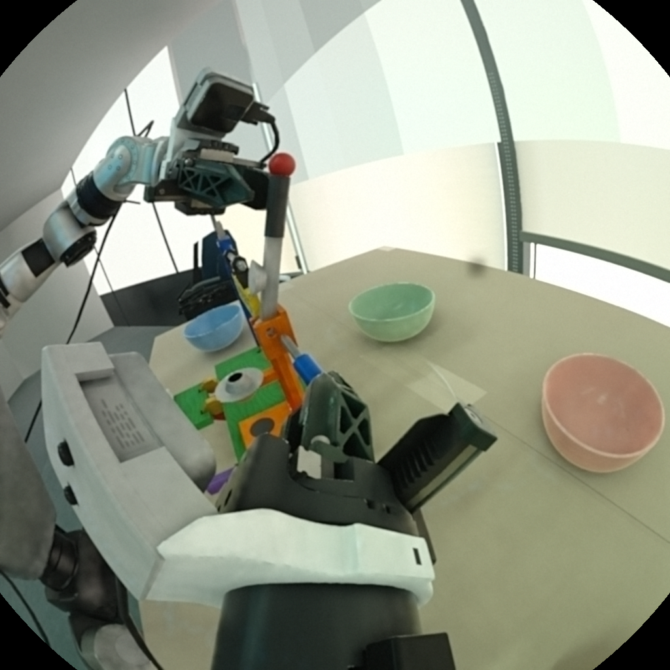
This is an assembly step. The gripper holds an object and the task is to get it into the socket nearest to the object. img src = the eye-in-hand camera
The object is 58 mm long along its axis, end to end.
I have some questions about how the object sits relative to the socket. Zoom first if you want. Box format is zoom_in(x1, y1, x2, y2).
zoom_in(220, 290, 320, 390)
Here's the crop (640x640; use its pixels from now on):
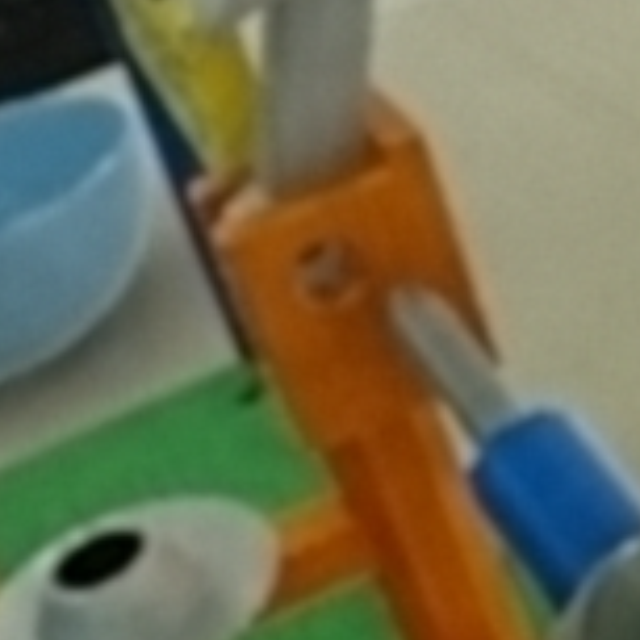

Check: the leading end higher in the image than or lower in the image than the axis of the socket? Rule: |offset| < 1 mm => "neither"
lower

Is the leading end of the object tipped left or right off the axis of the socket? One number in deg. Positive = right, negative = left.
-9

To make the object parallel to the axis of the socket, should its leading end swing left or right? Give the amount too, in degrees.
right, 9 deg

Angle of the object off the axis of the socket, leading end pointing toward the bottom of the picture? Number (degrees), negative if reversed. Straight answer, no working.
-19

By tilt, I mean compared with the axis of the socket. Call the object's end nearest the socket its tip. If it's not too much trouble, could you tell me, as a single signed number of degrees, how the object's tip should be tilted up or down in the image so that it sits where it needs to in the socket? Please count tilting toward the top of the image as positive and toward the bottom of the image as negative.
-19°
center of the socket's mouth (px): [327, 274]
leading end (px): [401, 297]
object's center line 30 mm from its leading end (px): [552, 497]
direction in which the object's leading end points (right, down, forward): [-0.56, -0.60, 0.56]
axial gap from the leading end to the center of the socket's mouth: 2.7 mm
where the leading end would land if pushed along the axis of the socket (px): [393, 287]
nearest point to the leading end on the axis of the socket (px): [334, 284]
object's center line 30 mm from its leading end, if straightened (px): [503, 424]
